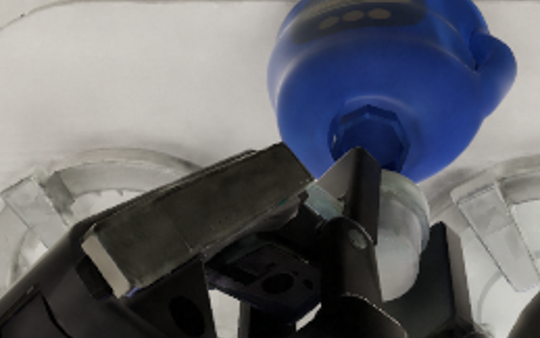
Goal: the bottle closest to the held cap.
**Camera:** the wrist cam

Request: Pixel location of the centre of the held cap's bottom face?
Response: [378, 211]
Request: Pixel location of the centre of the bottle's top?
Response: [370, 150]
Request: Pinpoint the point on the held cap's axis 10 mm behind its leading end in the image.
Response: [377, 234]
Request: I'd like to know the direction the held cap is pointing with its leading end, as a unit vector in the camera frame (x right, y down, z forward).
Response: [0.10, -0.50, 0.86]
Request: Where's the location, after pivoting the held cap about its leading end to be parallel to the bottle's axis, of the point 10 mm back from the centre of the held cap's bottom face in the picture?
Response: [378, 230]
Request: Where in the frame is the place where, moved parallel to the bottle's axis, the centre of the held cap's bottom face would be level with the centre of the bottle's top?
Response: [377, 193]
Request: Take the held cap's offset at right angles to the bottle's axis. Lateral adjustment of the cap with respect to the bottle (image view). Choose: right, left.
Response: Left
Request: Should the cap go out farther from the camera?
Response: No
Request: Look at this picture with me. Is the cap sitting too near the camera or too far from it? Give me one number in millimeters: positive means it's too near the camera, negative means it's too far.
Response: -11.8 mm
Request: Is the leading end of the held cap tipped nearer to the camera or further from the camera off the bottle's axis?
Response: nearer
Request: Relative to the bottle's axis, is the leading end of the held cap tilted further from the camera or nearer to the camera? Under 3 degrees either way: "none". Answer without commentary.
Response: nearer
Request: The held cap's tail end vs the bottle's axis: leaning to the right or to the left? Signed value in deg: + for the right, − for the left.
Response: -1
